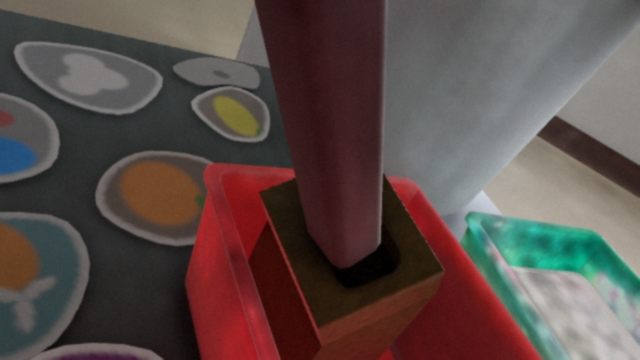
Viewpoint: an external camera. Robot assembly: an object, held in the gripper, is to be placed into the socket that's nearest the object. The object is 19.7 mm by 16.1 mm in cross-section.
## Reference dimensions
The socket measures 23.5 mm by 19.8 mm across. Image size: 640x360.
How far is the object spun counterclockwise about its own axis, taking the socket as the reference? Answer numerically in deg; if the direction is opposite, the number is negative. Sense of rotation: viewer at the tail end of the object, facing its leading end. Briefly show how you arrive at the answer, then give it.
Across its leading end, its midline runs from [319, 247] to [365, 219]
Matched to the socket, that would run from [317, 244] to [367, 222]
So it's rolled about 10° counterclockwise
Answer: 10
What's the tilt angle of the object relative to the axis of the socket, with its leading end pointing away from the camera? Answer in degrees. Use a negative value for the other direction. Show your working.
Leading end at [342, 233]
50 mm back along its center line: [330, 117]
If it were straight, that would be at [338, 122]
The difference has a component of 5.0 px farther from the camera
At about 3.79 px/mm, that's 5.0 / 3.79 = 1.3 mm
Its tail end leans asin(1.3 / 50) = 1° that way, so its leading end points closer to the camera
Answer: -1
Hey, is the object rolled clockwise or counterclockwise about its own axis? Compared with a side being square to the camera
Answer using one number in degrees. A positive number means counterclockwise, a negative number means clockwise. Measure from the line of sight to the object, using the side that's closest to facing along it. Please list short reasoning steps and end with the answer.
Across its leading end, its midline runs from [319, 247] to [365, 219]
Square to the camera, that would run from [315, 236] to [370, 230]
So it's rolled about 29° counterclockwise
Answer: 29
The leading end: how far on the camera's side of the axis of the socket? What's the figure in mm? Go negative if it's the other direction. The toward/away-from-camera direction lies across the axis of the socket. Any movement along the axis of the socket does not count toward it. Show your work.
Leading end at [342, 233], socket at [357, 243]
Gap along the axis ≈ 0.5 mm
Pushed straight in, it lands at [342, 234]
Its miss has a component of 10.1 px farther from the camera
Scale that way ≈ 3.13 px/mm
Offset = 10.1 / 3.13 = 3.2 mm
Answer: -3.2
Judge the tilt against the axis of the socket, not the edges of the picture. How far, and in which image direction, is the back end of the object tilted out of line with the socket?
2° to the left
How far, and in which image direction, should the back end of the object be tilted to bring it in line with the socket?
2° to the right
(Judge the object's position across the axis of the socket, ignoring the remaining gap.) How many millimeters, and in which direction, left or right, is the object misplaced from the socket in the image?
4.1 mm, left
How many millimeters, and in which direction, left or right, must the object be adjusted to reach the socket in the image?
4.1 mm, right
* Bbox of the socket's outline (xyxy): [315, 204, 401, 287]
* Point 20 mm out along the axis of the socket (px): [357, 209]
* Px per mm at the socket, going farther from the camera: 3.2
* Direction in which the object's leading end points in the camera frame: [0.09, 0.57, 0.82]
